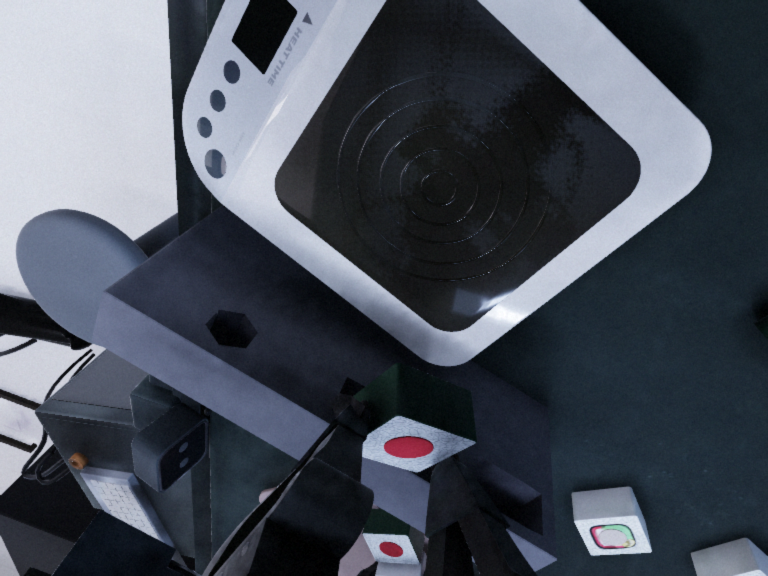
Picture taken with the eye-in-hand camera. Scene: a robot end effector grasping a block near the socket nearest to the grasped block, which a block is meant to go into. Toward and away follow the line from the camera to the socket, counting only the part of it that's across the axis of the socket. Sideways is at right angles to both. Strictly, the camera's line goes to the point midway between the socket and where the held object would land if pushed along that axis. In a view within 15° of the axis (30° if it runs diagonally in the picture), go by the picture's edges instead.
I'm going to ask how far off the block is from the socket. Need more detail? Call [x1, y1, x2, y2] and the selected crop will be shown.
[240, 286, 530, 576]
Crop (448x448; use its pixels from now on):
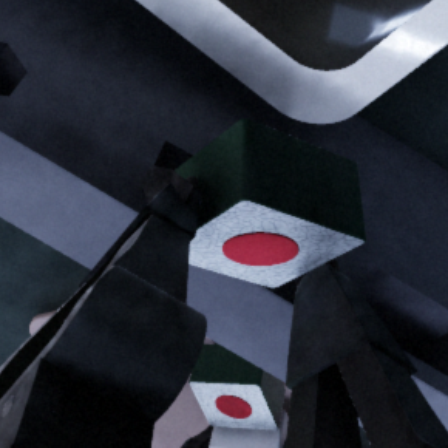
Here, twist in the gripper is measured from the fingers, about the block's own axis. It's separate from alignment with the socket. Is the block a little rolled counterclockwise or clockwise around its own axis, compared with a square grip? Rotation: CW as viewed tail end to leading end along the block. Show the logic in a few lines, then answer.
Across its leading end, its midline runs from (217, 273) to (219, 197)
Square in the fingers, that would run from (208, 268) to (227, 202)
So it's rolled about 16° counterclockwise
=> counterclockwise
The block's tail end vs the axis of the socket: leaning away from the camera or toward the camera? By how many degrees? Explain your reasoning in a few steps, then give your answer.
Leading end at (218, 234)
30 mm back along its center line: (288, 190)
If it were straight, that would be at (277, 171)
The difference has a component of 4.4 px toward the camera
At about 2.78 px/mm, that's 4.4 / 2.78 = 1.6 mm
Its tail end leans asin(1.6 / 30) = 3° that way, so its leading end points away from the camera
=> 3° toward
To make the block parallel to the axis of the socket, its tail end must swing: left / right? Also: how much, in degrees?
9° left
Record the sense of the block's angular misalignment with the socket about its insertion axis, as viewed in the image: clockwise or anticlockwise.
anticlockwise
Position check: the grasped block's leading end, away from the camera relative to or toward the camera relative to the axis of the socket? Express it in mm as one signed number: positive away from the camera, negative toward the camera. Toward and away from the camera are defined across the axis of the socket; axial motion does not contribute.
-17.0
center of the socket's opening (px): (208, 197)
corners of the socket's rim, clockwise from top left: (166, 139), (269, 201), (254, 261), (141, 194)
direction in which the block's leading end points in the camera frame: [-0.56, 0.54, 0.62]
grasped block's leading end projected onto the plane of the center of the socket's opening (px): (199, 253)
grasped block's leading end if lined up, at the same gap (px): (226, 178)
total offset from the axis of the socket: 19.1 mm
